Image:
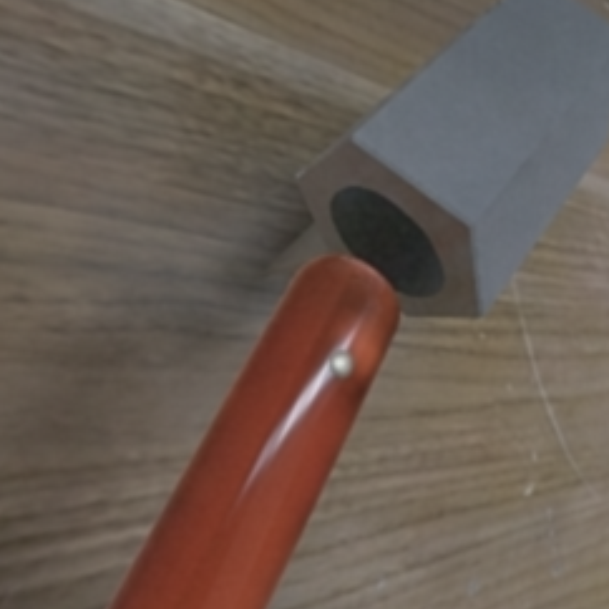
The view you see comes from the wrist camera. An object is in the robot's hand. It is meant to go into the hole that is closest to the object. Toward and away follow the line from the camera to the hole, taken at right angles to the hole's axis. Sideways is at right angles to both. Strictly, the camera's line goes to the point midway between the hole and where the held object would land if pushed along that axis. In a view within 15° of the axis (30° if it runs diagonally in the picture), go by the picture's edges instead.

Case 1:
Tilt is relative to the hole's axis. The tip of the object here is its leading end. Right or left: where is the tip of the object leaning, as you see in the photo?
left

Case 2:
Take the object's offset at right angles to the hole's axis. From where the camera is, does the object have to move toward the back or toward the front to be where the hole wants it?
back

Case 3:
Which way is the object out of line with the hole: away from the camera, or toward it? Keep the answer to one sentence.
It is out of line toward the camera.
